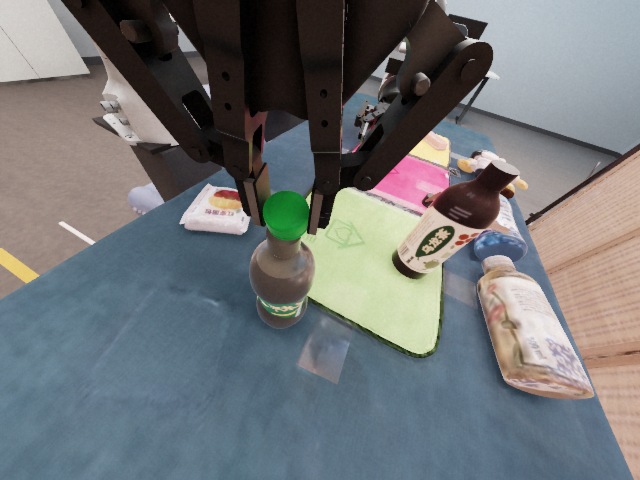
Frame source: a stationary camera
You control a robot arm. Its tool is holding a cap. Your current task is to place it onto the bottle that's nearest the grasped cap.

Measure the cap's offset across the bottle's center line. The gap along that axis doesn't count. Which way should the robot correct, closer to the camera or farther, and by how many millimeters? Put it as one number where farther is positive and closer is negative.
-4.8 mm

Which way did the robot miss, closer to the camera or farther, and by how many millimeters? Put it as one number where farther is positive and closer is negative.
+4.8 mm

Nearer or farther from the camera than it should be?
farther

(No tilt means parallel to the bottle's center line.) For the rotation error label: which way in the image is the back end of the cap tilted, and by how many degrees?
Left, 6.0°

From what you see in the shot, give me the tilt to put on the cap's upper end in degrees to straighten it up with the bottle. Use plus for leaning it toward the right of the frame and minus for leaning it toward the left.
6.0°

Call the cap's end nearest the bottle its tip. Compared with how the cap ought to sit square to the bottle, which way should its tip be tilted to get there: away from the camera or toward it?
Toward it

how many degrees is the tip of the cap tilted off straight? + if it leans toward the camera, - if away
-19.7°

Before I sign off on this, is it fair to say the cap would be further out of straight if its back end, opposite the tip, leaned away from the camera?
No

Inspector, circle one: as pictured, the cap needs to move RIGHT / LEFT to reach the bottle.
Left

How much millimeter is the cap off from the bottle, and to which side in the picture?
2.6 mm to the right

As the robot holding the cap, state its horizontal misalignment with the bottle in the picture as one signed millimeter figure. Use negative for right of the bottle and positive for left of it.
-2.6 mm
